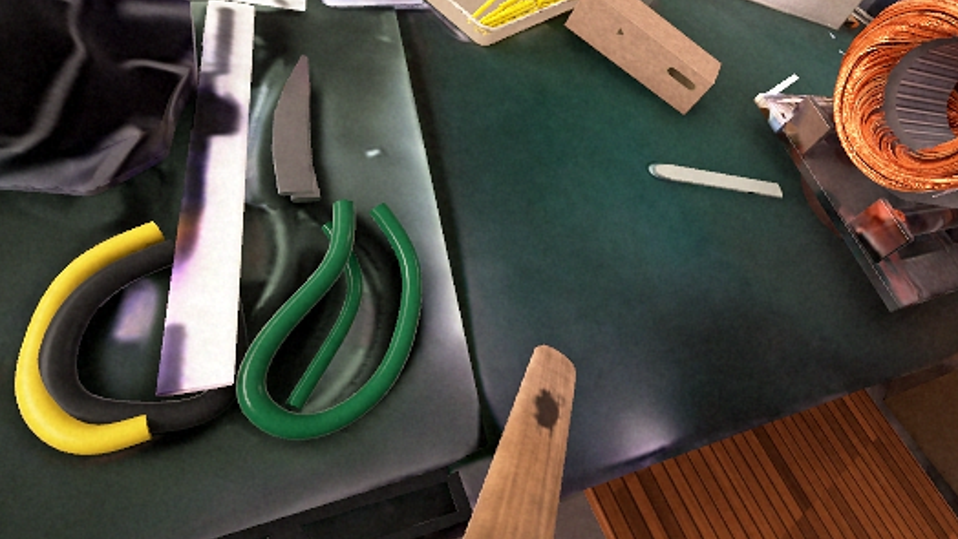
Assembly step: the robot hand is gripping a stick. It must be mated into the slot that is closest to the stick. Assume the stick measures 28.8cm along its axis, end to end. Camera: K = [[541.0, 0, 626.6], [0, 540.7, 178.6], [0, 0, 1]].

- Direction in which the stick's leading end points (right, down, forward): [0.03, -0.28, 0.96]
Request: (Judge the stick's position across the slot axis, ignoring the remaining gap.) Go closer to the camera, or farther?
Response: Closer.
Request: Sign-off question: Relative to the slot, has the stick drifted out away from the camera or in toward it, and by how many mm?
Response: Out away from the camera, 11.6 mm
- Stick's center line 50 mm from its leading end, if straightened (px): [507, 460]
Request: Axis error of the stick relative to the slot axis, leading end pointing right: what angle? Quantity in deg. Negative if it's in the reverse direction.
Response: -6
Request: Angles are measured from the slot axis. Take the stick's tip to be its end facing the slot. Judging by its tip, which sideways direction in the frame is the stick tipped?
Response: Left
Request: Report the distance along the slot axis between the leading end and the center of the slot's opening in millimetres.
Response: Hard to tell from this far: roughly 232 to 275 mm. A closer look would settle it.
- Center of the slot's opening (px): [681, 78]
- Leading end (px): [557, 352]
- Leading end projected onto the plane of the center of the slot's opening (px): [679, 92]
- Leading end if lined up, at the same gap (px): [556, 338]
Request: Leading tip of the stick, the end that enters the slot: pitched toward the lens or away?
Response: Away
